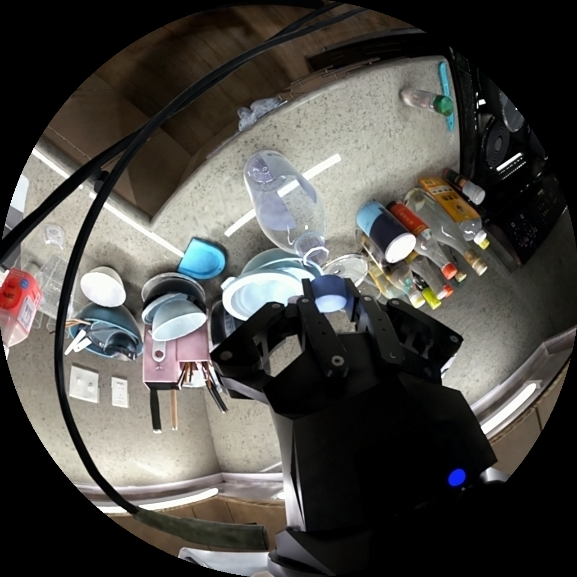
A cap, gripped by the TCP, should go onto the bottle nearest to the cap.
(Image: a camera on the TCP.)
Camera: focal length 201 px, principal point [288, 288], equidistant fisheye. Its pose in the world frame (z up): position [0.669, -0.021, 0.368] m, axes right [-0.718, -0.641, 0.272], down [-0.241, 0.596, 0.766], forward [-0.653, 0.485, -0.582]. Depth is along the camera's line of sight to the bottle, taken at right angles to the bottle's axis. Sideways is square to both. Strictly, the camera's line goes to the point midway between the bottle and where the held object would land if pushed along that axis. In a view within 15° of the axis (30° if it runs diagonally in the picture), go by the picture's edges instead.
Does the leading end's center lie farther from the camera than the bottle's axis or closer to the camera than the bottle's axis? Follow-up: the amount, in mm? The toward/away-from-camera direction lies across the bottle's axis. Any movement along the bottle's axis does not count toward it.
farther, 7.5 mm
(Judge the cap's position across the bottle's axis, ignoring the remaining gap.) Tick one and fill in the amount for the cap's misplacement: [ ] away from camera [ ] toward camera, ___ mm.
Away from camera, 7.5 mm
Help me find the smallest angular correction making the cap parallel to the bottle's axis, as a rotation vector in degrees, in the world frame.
[13, -9, 0]
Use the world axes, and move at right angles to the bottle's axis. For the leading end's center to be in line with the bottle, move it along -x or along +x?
+x
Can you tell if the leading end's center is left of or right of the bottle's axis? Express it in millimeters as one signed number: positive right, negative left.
-3.2
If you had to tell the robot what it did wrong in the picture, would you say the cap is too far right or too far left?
I'd say it's too far left.
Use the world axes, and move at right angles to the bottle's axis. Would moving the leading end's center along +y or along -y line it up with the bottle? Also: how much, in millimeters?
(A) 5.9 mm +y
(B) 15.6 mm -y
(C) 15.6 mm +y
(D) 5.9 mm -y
D
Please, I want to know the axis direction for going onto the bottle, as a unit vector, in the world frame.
[0.00, 0.00, -1.00]
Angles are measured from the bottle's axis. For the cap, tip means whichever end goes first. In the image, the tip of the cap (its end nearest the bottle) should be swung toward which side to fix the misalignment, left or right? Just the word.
left
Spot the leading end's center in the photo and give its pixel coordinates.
[326, 285]
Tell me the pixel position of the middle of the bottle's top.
[316, 257]
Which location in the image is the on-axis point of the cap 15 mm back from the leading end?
[328, 300]
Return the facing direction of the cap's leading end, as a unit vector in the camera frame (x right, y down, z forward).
[0.00, -0.83, 0.56]
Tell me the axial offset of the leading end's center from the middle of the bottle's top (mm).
25.8 mm
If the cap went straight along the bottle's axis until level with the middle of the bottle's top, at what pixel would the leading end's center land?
[315, 263]
